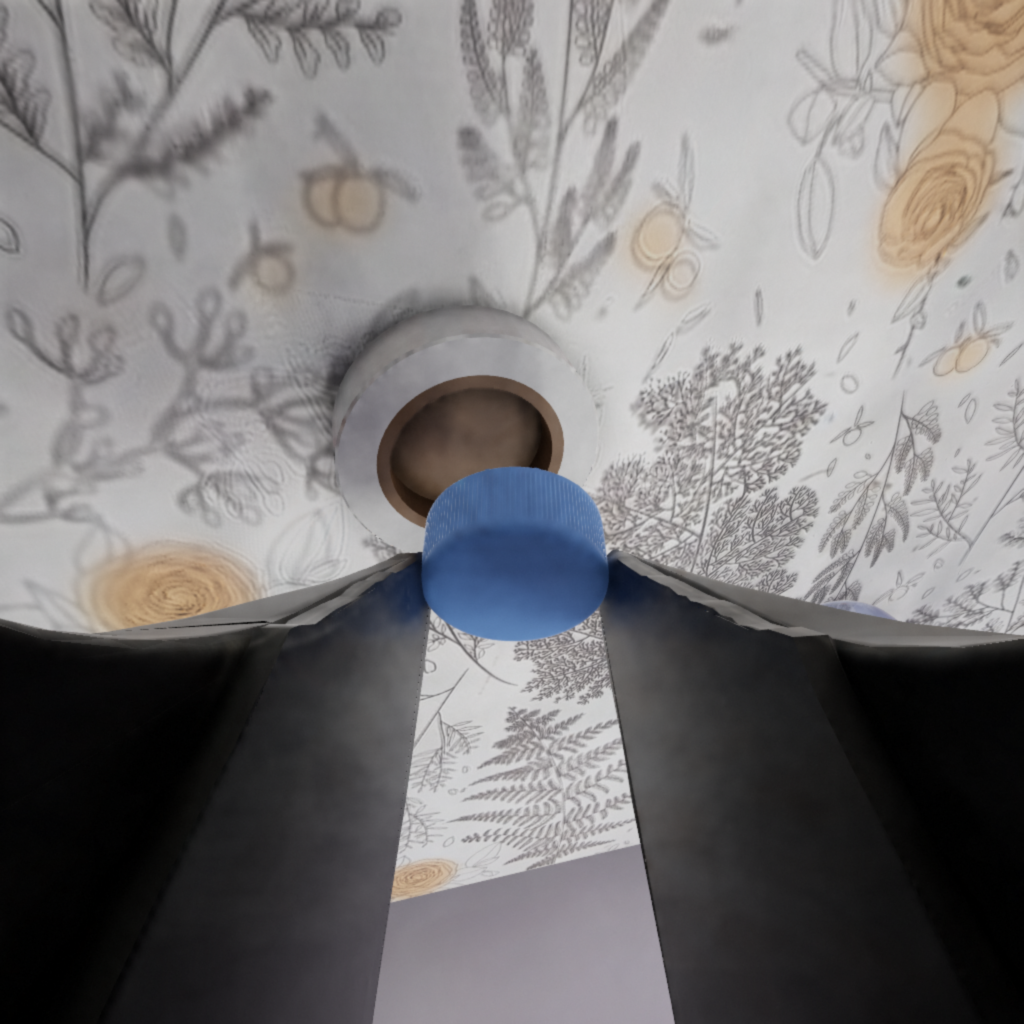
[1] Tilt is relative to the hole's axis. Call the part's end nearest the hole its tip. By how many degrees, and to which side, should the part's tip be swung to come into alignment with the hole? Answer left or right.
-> 14 degrees, left
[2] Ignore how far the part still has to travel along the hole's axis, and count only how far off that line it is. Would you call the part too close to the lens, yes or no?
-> Yes
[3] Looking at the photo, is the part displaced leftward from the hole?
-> No
